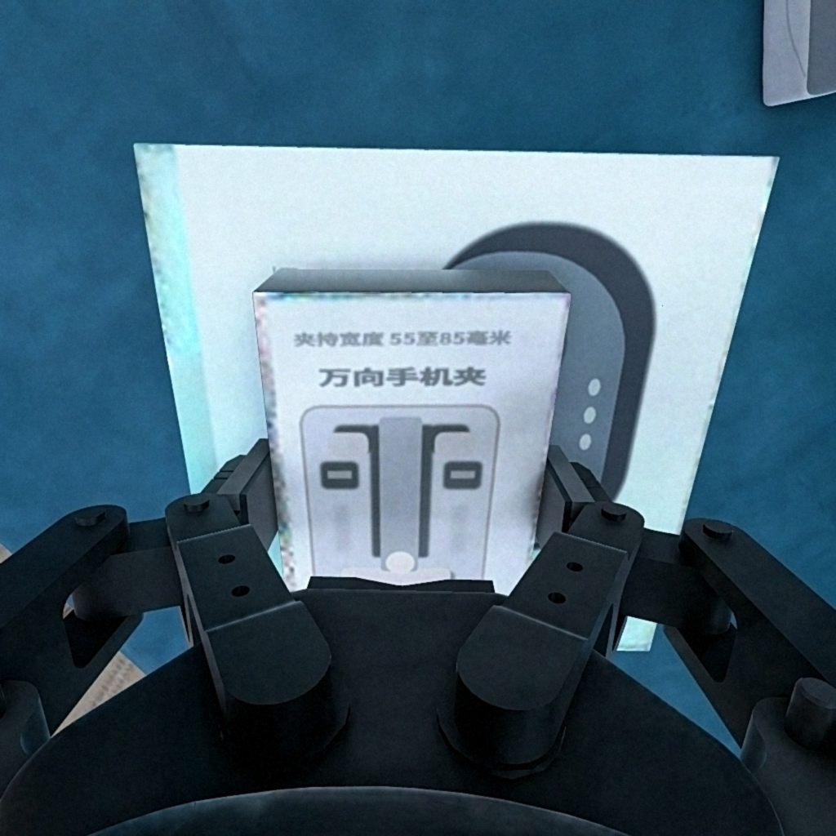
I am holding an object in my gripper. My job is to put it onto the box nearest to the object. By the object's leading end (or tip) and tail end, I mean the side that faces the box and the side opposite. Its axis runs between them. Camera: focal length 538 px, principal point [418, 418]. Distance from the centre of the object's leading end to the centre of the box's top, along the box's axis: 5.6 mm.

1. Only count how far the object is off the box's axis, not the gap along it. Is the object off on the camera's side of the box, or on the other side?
the other side
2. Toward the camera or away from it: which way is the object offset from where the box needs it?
Away
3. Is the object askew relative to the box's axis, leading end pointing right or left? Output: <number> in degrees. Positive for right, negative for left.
0
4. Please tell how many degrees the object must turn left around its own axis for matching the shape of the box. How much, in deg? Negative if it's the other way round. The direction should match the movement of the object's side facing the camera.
0
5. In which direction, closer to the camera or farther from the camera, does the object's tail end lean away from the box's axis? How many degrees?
5 degrees farther
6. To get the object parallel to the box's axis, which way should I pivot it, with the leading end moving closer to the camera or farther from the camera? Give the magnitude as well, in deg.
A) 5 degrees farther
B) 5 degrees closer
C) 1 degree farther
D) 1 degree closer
A
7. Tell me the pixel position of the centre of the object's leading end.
[407, 456]
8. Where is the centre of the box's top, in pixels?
[442, 445]
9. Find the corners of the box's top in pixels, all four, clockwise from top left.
[128, 139], [782, 154], [654, 653], [212, 641]
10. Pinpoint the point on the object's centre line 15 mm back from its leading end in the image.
[406, 485]
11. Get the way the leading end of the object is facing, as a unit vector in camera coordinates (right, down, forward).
[0.01, -0.46, 0.89]
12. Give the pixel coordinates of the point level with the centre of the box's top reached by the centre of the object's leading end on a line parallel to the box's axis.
[408, 448]
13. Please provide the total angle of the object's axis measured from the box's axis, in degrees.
5
